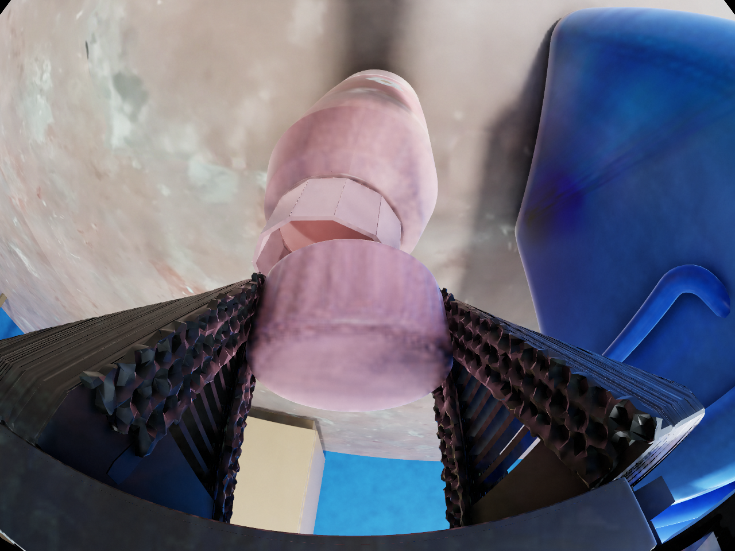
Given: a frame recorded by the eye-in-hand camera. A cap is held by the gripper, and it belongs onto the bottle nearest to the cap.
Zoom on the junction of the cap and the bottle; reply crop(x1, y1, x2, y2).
crop(200, 110, 510, 420)
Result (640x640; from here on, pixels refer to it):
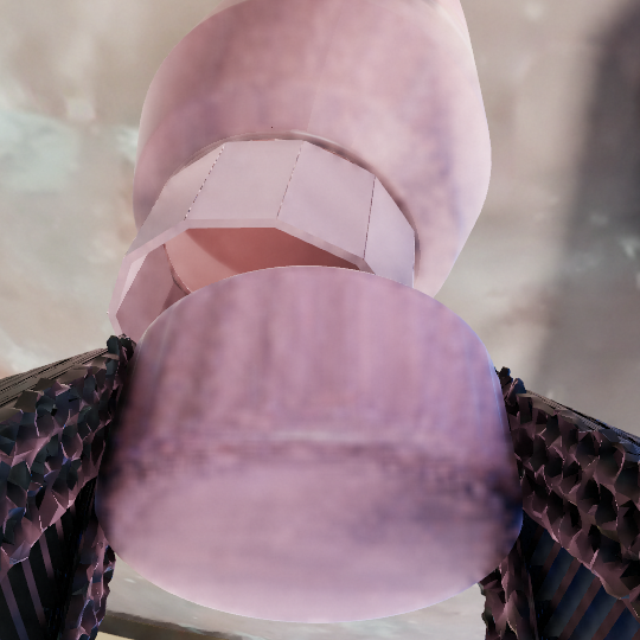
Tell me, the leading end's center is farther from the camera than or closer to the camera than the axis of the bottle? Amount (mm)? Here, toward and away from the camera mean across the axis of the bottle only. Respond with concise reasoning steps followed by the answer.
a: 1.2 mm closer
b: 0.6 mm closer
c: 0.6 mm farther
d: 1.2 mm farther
Leading end at (312, 399), bottle at (255, 346)
Gap along the axis ≈ 6.5 mm
Pushed straight on, it lands at (318, 366)
Its miss has a component of 5.5 px farther from the camera
Scale that way ≈ 4.44 px/mm
Offset = 5.5 / 4.44 = 1.2 mm
Answer: d
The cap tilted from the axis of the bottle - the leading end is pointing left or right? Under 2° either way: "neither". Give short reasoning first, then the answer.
Leading end at (312, 399)
20 mm back along its center line: (308, 520)
If it were straight, that would be at (290, 517)
The difference has a component of 17.6 px right
At about 7.83 px/mm, that's 17.6 / 7.83 = 2.2 mm
Its tail end leans asin(2.2 / 20) = 6° that way, so its leading end points left
Answer: left
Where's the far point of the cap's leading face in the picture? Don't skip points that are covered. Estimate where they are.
(285, 488)
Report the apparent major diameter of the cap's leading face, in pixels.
355 px
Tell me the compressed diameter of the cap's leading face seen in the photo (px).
231 px
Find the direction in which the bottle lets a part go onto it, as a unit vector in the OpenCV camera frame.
[0.10, -0.70, 0.70]
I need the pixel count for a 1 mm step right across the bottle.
6.6
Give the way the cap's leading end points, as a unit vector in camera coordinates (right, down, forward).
[-0.01, -0.72, 0.70]
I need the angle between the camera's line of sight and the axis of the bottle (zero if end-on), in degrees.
47°
